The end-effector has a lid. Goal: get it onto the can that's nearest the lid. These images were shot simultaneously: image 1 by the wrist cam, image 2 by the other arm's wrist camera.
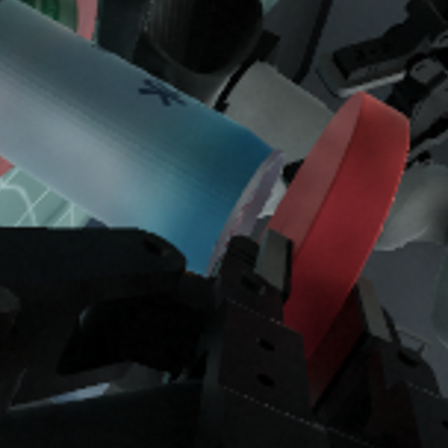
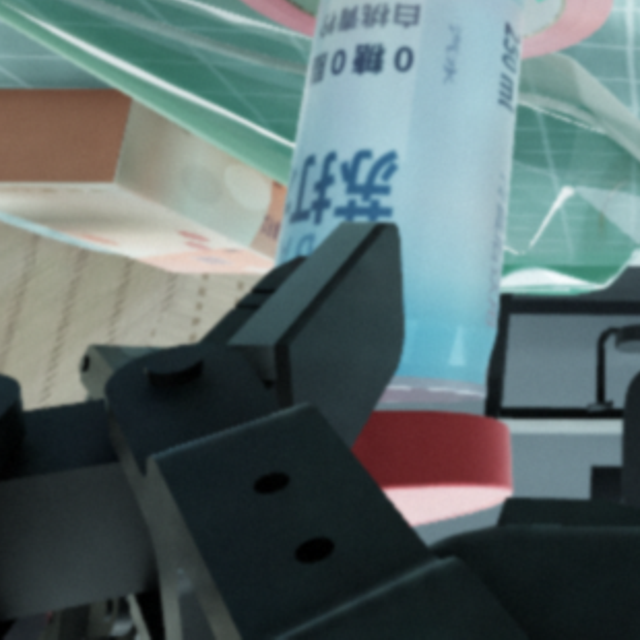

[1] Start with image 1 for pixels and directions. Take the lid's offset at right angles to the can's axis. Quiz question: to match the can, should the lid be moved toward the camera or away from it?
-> Away from it

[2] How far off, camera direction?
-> 22.6 mm too close to the camera.

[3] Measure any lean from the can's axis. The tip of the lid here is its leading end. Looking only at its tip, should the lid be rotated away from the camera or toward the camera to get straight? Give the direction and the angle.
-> Away from the camera, 10.3°

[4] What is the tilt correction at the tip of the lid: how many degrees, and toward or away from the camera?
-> 10.3° away from the camera
